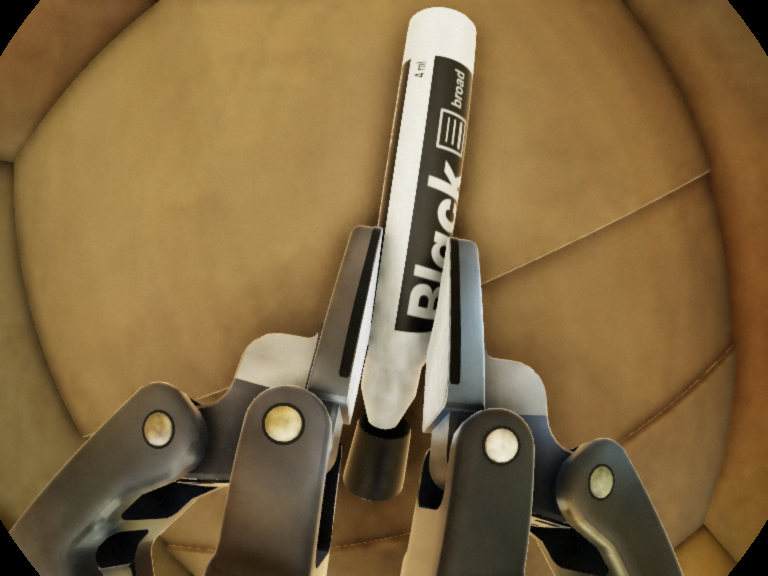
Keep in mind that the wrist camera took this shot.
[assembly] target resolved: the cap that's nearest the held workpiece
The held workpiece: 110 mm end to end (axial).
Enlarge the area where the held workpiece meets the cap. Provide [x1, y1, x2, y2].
[260, 260, 490, 490]
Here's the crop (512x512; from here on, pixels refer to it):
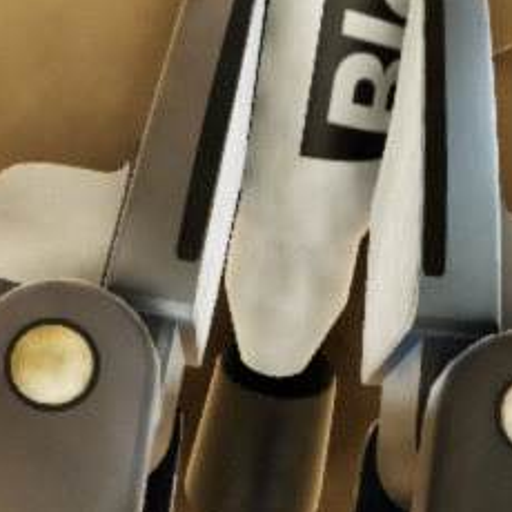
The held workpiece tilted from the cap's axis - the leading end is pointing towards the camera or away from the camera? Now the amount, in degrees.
1° away
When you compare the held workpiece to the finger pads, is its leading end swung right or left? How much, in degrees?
0°
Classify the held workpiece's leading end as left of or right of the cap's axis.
Left
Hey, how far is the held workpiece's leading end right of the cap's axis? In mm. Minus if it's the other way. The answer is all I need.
-0.7
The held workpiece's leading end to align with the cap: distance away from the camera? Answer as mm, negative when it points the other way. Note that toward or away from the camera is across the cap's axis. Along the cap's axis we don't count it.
2.6
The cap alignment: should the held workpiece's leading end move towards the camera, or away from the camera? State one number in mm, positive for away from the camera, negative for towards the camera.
2.6
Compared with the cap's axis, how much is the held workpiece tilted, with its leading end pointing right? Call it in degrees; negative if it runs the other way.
1
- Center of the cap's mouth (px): (277, 367)
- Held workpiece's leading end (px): (273, 358)
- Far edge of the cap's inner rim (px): (282, 339)
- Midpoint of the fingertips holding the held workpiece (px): (333, 7)
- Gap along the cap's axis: 2.9 mm
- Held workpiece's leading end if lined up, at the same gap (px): (281, 348)
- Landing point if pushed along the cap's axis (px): (269, 377)
